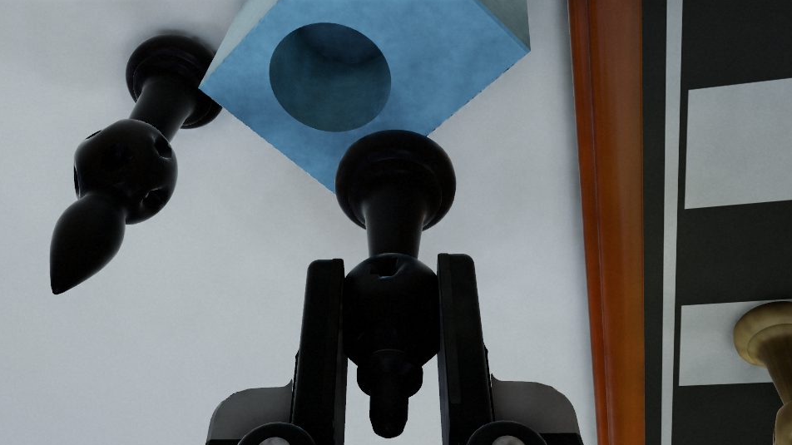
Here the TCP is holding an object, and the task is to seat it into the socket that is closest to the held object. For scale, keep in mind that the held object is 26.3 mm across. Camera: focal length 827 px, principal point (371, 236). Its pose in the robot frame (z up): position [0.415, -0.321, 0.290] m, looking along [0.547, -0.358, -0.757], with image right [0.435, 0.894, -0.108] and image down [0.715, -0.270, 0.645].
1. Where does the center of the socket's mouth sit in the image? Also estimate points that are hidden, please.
(329, 79)
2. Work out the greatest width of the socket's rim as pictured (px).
124
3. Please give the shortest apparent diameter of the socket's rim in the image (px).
107
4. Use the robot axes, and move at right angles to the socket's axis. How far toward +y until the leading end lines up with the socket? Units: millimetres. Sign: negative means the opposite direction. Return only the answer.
-10.1
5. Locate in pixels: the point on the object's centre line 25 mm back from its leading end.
(393, 252)
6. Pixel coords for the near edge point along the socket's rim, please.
(339, 24)
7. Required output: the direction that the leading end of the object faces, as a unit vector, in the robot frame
[-0.04, -0.06, -1.00]
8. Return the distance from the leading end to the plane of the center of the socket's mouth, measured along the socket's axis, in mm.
19.6
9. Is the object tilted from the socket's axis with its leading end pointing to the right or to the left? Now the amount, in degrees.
3.9° left
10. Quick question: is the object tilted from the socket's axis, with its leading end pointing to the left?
Yes
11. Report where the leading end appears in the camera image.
(395, 176)
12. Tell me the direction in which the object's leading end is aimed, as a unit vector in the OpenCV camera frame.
[0.04, -0.65, 0.76]
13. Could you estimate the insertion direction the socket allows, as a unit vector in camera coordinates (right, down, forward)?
[0.11, -0.64, 0.76]
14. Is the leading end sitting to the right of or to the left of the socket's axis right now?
Right
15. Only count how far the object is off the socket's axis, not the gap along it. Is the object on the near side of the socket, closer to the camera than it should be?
No
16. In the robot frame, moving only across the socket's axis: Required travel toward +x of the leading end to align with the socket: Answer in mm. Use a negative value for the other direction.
-18.0
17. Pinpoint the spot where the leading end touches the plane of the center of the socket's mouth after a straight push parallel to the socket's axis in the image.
(402, 127)
